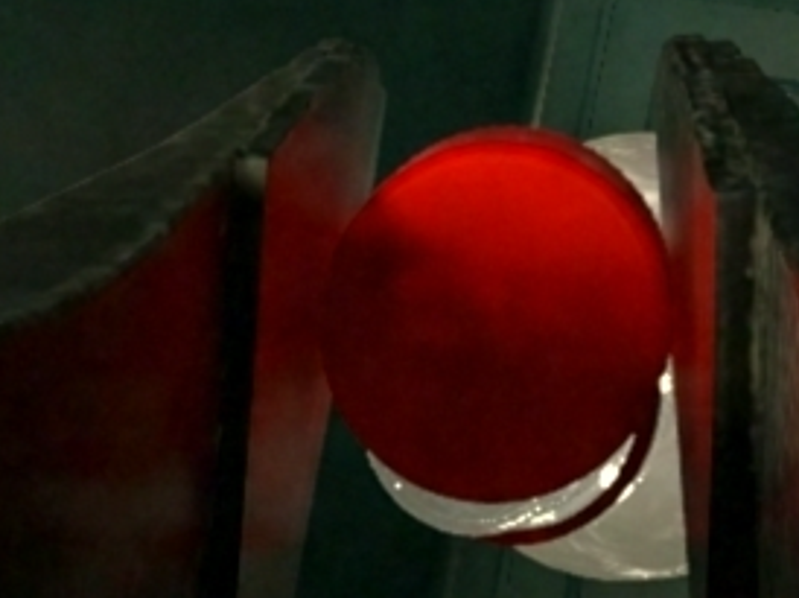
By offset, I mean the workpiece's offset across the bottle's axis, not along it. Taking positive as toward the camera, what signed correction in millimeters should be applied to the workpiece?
-7.4 mm
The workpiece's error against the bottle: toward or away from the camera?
Toward
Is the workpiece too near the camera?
Yes
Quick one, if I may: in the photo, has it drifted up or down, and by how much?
Up, 9.2 mm
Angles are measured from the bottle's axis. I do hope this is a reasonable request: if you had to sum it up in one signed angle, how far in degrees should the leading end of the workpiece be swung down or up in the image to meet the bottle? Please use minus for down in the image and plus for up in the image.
-12°
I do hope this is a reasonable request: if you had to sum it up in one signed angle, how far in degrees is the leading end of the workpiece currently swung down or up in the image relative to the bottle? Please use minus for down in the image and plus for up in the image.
+12°
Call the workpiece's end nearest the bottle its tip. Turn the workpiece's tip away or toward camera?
toward
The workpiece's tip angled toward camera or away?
away
